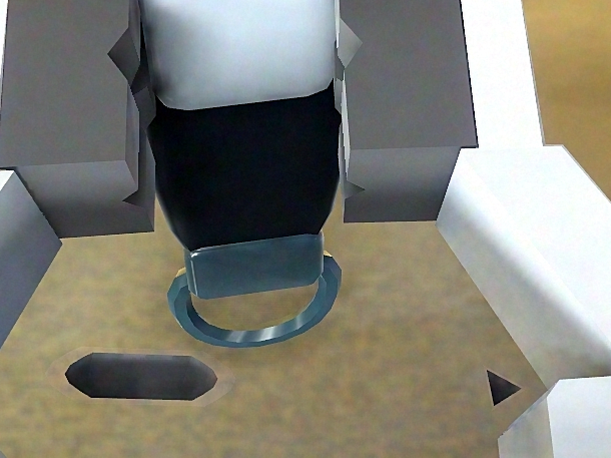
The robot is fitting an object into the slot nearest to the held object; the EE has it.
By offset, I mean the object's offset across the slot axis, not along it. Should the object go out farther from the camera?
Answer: Yes

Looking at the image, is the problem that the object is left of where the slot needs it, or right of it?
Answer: It's right of it.

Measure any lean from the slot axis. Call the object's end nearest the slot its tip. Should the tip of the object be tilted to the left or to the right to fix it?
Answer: The tip should be tilted to the left.

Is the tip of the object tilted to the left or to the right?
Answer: The tip is tilted to the right.

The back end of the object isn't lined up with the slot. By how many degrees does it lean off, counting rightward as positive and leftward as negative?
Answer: -12.4°

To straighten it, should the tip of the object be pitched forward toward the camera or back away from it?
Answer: The tip should be pitched forward toward the camera.

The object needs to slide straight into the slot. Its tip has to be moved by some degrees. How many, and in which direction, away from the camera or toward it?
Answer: 4.1 degrees, toward the camera.
